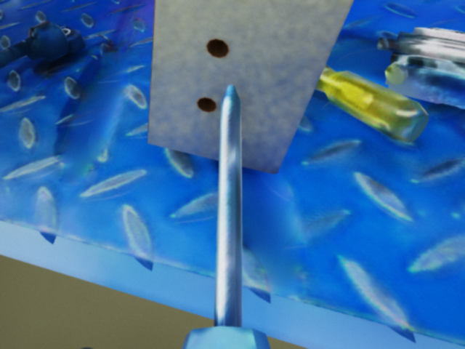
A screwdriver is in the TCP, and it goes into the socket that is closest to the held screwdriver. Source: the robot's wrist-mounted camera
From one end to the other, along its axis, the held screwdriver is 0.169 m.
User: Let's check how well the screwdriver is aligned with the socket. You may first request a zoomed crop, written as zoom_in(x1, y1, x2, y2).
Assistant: zoom_in(170, 0, 340, 170)
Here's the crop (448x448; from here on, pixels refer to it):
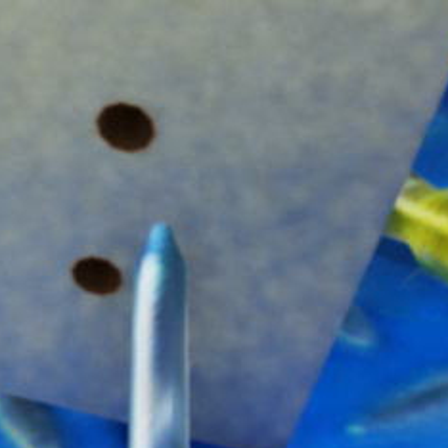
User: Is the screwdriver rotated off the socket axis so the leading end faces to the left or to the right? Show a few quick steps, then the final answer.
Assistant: Leading end at (161, 229)
20 mm back along its center line: (160, 364)
If it were straight, that would be at (133, 342)
The difference has a component of 33.5 px to the right
At about 9.63 px/mm, that's 33.5 / 9.63 = 3.5 mm
Its rear end leans asin(3.5 / 20) = 10° that way, so its leading end points to the left
=> Left
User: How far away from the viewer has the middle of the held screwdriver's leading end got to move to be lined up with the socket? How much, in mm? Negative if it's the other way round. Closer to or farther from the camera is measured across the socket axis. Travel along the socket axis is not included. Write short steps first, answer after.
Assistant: Leading end at (161, 229), socket at (125, 127)
Gap along the axis ≈ 18.2 mm
Pushed straight in, it lands at (181, 146)
Its miss has a component of 1.4 px away from the viewer
Scale that way ≈ 7.02 px/mm
Offset = 1.4 / 7.02 = 0.2 mm
=> -0.2
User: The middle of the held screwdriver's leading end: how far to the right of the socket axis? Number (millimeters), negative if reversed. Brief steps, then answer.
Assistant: Leading end at (161, 229), socket at (125, 127)
Gap along the axis ≈ 18.2 mm
Pushed straight in, it lands at (181, 146)
Its miss has a component of 58.8 px to the right
Scale that way ≈ 7.9 px/mm
Offset = 58.8 / 7.9 = 7.4 mm
=> 7.4
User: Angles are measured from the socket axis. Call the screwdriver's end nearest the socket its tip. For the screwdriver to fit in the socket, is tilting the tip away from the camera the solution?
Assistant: Yes
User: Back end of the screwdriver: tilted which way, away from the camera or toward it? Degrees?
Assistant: Away from the camera, 7°
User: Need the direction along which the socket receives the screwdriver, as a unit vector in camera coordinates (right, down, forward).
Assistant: [0.14, -0.73, 0.67]
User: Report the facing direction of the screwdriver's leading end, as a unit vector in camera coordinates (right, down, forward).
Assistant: [0.00, -0.83, 0.55]
